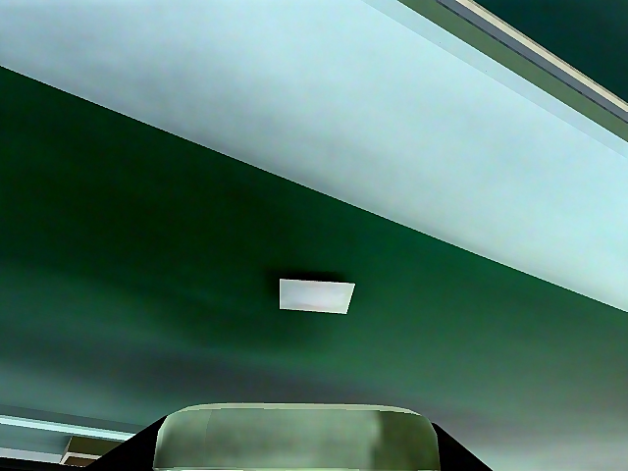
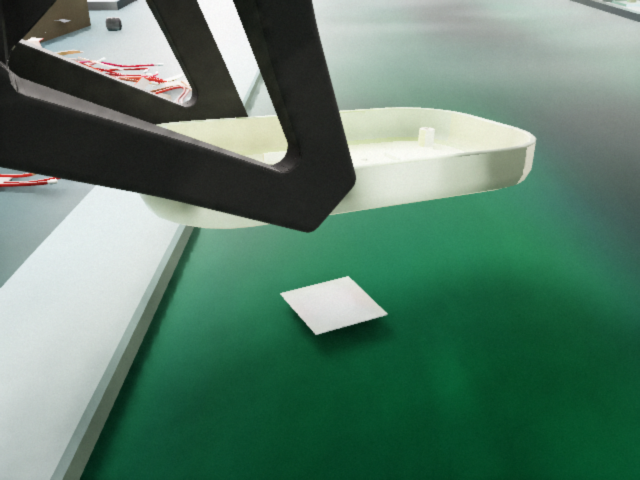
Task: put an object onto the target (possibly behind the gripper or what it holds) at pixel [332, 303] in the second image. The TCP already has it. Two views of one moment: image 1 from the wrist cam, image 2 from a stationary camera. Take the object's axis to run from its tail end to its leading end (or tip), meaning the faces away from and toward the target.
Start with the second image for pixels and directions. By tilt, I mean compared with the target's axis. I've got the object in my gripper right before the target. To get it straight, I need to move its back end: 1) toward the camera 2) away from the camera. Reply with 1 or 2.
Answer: 1

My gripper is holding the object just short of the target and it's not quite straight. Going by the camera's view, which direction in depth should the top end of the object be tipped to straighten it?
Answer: Toward the camera

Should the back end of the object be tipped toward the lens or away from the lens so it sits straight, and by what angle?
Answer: Toward the lens, 5°

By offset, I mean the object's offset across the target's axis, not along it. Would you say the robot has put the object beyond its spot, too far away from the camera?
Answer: No

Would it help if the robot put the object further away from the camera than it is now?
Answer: Yes

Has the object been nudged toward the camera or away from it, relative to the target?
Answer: Toward it

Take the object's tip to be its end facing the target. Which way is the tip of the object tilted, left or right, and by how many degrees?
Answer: Left, 2 degrees

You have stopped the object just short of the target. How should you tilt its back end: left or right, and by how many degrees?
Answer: Left, 2°
